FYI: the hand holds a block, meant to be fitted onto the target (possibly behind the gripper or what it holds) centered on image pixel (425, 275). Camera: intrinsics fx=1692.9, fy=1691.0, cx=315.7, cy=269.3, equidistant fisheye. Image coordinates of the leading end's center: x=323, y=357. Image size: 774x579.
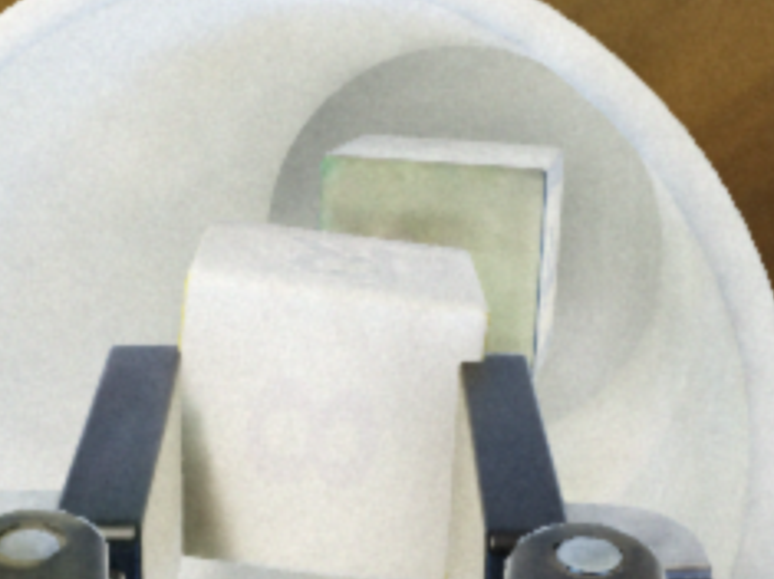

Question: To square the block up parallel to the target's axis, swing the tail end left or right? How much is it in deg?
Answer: Left, 12°
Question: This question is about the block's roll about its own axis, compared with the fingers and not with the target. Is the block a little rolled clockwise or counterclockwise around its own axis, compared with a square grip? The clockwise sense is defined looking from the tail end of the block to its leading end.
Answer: Clockwise
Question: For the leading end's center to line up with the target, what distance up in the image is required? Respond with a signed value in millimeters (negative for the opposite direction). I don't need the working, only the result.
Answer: 3.7
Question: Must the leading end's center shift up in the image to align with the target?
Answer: Yes
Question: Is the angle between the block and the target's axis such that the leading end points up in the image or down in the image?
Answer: Up
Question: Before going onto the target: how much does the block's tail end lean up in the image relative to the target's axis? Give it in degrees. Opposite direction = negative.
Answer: -2
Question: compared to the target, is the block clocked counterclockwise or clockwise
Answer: clockwise
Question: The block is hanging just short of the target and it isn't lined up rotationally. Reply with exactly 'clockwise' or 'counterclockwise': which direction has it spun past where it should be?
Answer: clockwise
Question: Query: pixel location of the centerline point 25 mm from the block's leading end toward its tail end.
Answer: x=319, y=426
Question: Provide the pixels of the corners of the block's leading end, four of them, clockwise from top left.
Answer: x=209, y=214, x=471, y=248, x=433, y=494, x=180, y=461
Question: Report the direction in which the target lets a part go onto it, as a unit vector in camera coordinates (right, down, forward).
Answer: [0.23, -0.18, 0.96]
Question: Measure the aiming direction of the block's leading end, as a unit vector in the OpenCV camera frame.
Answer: [0.02, -0.22, 0.98]
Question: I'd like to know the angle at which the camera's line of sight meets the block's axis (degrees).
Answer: 16°
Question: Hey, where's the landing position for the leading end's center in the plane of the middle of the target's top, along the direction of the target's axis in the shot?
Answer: x=379, y=300
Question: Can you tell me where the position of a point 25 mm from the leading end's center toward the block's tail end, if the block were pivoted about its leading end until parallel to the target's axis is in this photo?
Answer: x=266, y=416
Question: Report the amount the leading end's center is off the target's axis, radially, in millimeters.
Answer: 7.1 mm
